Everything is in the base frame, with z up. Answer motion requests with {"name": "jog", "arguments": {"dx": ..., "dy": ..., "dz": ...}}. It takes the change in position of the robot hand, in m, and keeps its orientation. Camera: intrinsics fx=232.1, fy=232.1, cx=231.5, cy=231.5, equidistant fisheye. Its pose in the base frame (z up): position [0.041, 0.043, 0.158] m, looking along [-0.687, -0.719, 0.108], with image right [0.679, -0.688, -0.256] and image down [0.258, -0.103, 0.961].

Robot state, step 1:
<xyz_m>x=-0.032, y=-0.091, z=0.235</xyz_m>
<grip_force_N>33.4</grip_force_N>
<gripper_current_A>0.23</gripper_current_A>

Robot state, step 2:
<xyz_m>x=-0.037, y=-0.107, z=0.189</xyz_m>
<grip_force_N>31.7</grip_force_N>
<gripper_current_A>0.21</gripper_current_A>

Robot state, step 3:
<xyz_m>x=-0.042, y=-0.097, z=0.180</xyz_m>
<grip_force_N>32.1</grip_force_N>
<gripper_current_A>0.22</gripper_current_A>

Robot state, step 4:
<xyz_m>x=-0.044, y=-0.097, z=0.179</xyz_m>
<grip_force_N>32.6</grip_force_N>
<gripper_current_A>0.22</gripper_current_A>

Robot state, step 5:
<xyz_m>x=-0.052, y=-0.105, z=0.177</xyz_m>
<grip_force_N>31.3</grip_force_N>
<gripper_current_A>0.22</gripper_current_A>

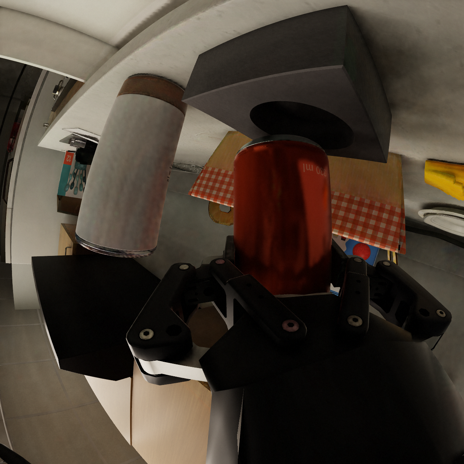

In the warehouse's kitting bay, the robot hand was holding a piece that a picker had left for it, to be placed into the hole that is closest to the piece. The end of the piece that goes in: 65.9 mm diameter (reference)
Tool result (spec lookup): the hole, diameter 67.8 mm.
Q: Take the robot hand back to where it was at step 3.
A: {"name": "jog", "arguments": {"dx": 0.010, "dy": 0.008, "dz": 0.003}}
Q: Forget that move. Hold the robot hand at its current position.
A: {"name": "jog", "arguments": {"dx": 0.000, "dy": 0.000, "dz": 0.000}}
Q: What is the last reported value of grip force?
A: 31.3 N
